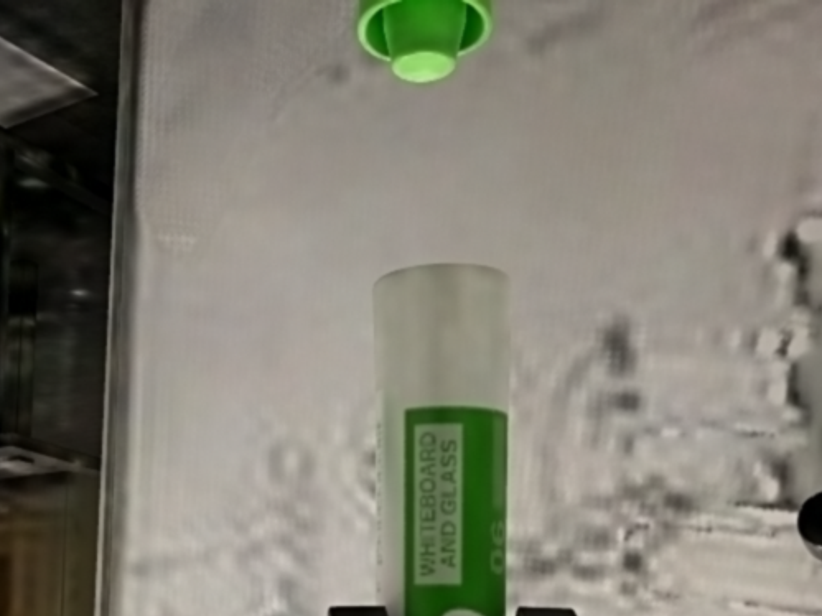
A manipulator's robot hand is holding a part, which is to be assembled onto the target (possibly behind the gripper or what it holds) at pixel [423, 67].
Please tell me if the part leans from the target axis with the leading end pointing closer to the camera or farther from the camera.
Closer

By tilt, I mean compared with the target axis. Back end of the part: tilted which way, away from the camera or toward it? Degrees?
Away from the camera, 4.0°

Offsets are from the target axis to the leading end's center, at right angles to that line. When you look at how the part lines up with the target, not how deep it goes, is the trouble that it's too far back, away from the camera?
No

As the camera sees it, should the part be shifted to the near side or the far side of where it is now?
the far side

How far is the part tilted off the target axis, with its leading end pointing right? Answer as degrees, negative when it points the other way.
-0.8

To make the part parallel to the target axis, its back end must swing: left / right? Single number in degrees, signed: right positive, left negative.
-0.8

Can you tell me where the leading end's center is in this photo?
(442, 281)

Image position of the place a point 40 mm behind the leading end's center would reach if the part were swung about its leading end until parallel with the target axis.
(436, 579)

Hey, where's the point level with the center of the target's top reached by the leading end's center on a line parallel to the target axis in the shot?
(446, 46)
